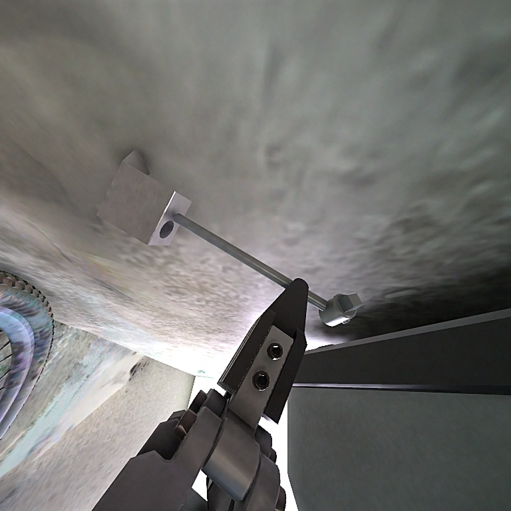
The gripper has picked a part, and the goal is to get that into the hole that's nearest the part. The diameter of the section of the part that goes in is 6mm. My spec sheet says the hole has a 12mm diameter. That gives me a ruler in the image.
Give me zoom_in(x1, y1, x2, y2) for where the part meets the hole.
zoom_in(120, 170, 220, 270)
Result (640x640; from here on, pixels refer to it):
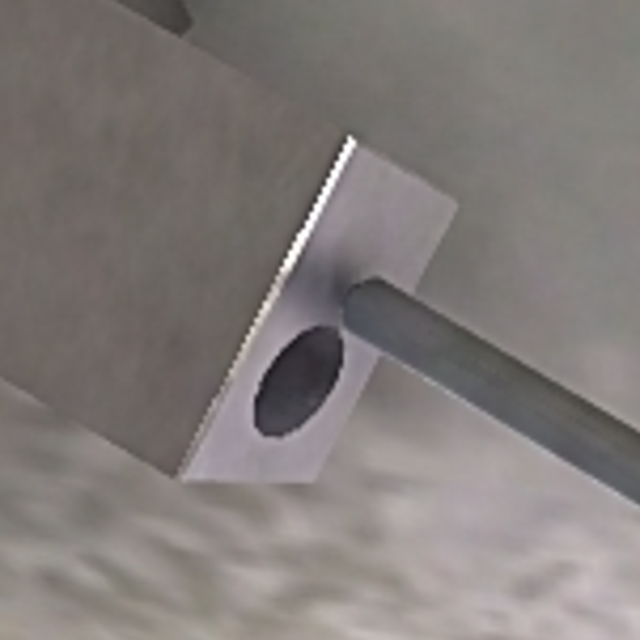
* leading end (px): (355, 299)
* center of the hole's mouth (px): (300, 382)
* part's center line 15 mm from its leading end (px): (487, 378)
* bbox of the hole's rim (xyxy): [253, 324, 344, 437]
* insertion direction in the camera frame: [-0.87, -0.50, 0.04]
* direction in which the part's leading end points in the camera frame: [-0.85, -0.50, 0.12]
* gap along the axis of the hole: 0.4 mm
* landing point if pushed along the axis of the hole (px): (351, 297)
